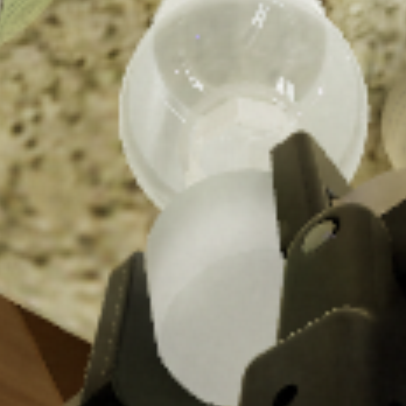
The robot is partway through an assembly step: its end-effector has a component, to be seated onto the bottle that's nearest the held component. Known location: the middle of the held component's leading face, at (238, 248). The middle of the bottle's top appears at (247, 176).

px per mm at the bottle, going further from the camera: 5.1
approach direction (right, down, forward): [-0.03, -0.08, 1.00]
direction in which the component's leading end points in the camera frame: [-0.18, -0.35, 0.92]
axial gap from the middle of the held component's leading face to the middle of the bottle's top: 33.7 mm
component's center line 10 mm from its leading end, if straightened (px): (238, 275)
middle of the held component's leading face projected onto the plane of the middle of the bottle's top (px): (237, 178)
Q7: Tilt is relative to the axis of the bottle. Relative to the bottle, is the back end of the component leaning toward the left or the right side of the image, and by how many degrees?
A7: Toward the right side, 8 degrees
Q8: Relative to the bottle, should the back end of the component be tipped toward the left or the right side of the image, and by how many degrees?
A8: Toward the left side, 8 degrees
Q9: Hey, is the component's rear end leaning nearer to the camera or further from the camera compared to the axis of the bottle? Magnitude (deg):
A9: 16° further
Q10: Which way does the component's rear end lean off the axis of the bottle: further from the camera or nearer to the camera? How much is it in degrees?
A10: 16° further
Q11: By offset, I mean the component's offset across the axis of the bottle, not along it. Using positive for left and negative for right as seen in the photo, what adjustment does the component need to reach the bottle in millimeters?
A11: -2.0 mm
